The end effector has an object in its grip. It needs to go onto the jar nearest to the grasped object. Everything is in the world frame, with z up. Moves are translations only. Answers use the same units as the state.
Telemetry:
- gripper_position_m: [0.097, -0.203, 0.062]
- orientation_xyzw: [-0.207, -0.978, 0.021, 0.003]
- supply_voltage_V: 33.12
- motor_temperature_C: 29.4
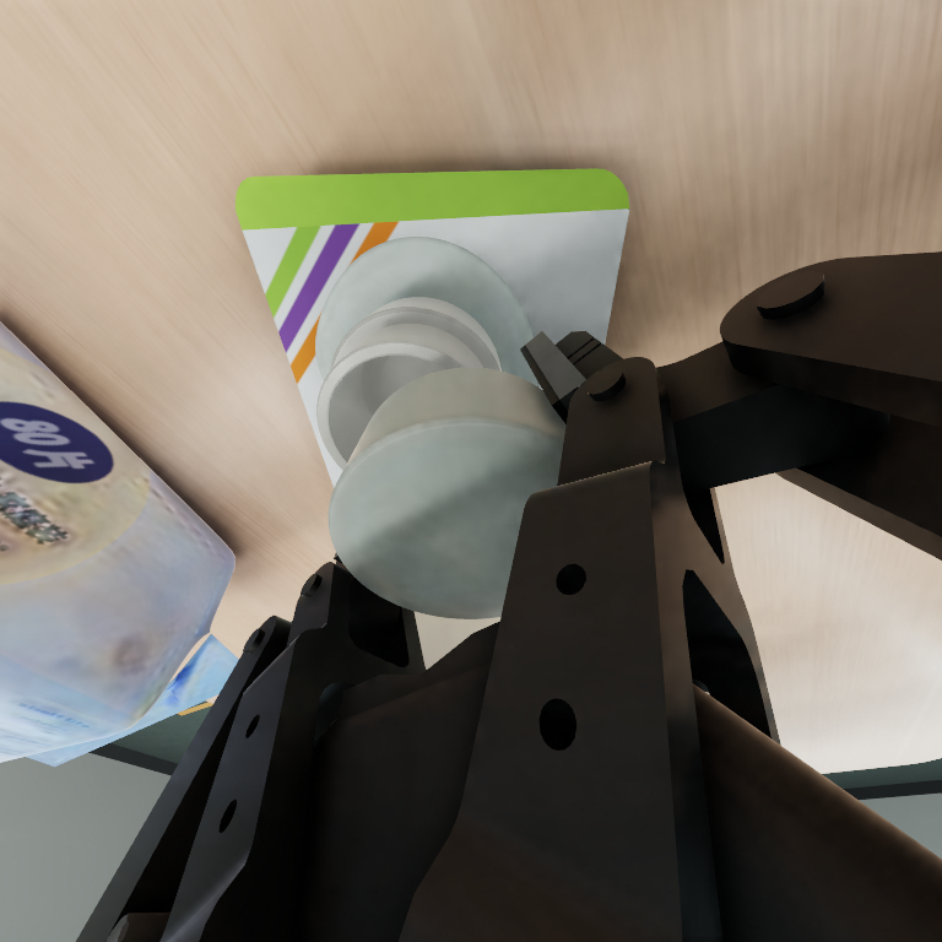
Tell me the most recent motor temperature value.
29.4 C

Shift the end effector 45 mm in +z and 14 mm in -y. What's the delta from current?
[0.000, -0.014, 0.045]

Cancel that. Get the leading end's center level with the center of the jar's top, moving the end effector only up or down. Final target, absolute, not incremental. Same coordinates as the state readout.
[0.097, -0.203, 0.056]
